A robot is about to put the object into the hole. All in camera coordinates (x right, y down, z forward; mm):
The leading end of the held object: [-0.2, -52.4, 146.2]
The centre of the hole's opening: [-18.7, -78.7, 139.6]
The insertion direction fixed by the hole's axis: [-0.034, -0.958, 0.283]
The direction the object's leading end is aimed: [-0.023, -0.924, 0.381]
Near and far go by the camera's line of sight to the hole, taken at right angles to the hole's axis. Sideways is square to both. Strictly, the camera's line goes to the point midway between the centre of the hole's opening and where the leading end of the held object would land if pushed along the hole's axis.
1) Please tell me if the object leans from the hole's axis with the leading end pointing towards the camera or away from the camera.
away
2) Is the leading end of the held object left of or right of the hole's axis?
right
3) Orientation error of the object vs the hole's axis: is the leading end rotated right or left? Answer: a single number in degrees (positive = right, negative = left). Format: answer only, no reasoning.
1
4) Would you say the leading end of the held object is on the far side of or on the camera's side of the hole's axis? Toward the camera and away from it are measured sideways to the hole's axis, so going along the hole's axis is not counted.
far side
